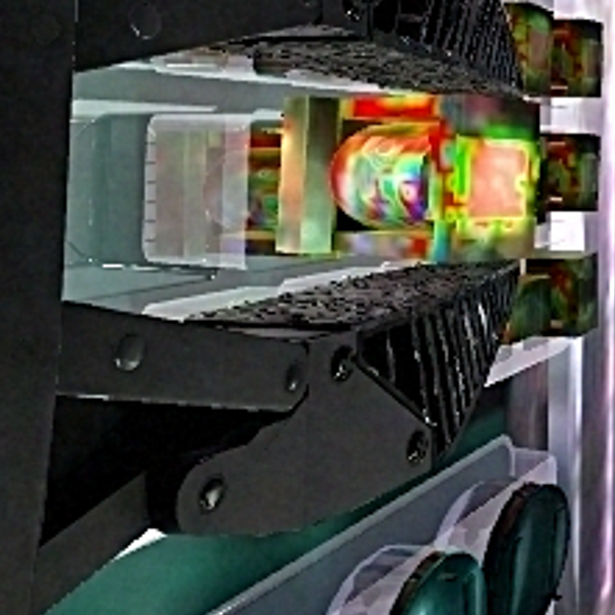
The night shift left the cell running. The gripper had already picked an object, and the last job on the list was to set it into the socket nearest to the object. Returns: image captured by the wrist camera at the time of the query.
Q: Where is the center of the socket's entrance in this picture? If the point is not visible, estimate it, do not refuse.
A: (149, 197)
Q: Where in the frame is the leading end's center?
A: (344, 174)
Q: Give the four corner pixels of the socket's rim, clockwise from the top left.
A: (65, 99), (225, 108), (218, 278), (56, 305)
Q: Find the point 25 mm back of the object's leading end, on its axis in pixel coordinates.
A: (413, 176)
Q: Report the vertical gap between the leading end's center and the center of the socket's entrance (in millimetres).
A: 36.0
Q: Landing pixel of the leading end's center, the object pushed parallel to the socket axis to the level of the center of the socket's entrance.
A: (209, 170)
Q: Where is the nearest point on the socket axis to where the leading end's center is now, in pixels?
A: (292, 201)
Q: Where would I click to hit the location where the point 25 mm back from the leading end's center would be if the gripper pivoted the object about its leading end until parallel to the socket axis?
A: (444, 177)
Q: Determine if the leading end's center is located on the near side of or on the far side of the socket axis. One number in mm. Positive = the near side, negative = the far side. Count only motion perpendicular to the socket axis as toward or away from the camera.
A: -15.9
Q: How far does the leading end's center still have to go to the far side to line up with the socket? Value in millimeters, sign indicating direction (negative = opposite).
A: -15.9
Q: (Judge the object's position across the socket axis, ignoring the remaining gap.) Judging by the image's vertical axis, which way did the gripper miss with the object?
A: Up
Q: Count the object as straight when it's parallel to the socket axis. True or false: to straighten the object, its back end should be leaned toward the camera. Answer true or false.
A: false
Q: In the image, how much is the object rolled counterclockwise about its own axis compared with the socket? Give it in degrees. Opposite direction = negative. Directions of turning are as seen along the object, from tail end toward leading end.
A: -2
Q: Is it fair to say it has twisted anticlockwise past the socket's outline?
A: No
